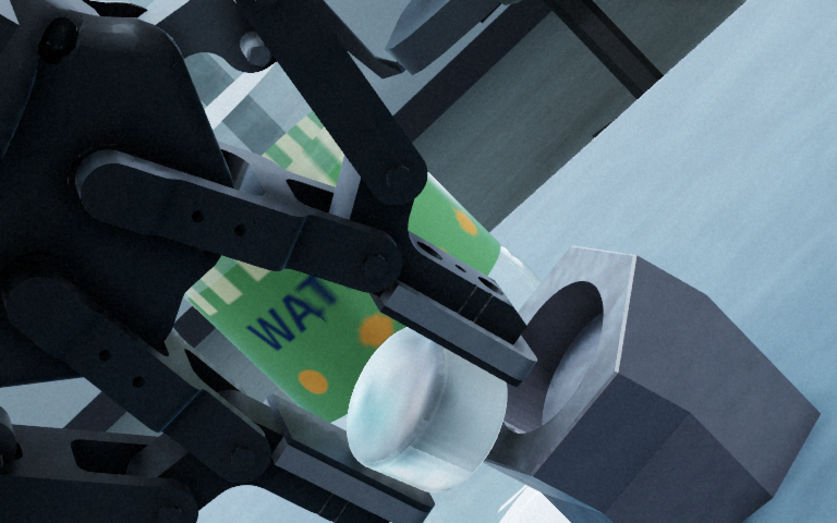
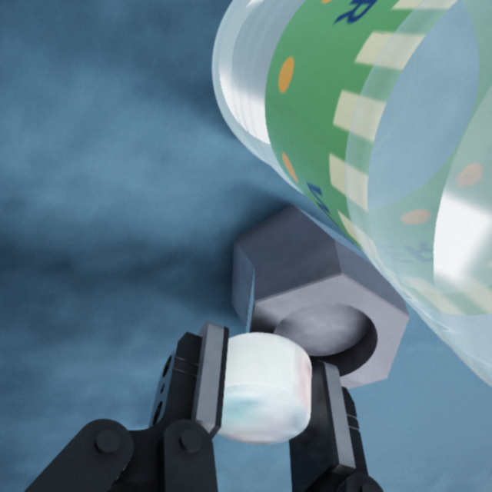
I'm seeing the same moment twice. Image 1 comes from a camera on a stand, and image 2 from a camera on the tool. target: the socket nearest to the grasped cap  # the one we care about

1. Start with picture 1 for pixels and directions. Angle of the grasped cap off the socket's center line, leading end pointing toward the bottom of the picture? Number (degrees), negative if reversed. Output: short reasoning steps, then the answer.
Leading end at (460, 424)
10 mm back along its center line: (424, 406)
If it were straight, that would be at (422, 403)
The difference has a component of 1.2 px toward the bottom of the picture
At about 4.81 px/mm, that's 1.2 / 4.81 = 0.2 mm
Its rear end leans asin(0.2 / 10) = 1° that way, so its leading end points toward the top of the picture
Answer: -1
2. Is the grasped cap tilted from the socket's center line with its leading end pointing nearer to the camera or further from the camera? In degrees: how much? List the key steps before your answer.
If it were straight, the grasped cap would be seen about 65° from end-on
It's seen about 57° from end-on
Its rear end leans 65 - 57 = 8° nearer to the camera, so its leading end points further from the camera
Answer: Further, 8°
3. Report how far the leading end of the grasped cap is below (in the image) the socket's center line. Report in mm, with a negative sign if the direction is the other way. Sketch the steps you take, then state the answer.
Leading end at (460, 424), socket at (550, 356)
Gap along the axis ≈ 12.1 mm
Pushed straight in, it lands at (506, 448)
Its miss has a component of 101.5 px toward the bottom of the picture
Scale that way ≈ 4.72 px/mm
Offset = 101.5 / 4.72 = 21.5 mm
Answer: +21.5
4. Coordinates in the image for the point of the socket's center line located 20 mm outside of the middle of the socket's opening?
(475, 315)
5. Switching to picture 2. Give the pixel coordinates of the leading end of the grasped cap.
(260, 362)
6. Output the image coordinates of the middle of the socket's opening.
(323, 343)
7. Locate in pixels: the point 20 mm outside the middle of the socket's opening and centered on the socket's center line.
(330, 389)
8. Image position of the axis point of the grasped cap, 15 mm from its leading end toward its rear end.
(258, 404)
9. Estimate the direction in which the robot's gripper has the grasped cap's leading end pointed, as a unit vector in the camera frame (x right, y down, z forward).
[0.08, -0.65, 0.76]
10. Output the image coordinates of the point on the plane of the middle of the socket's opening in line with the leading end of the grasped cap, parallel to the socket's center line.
(260, 336)
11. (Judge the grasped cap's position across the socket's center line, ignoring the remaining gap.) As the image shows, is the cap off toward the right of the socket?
No
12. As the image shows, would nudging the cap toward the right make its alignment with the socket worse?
No
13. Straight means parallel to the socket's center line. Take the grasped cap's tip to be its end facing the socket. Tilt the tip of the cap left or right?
Left
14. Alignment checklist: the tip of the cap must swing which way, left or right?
left
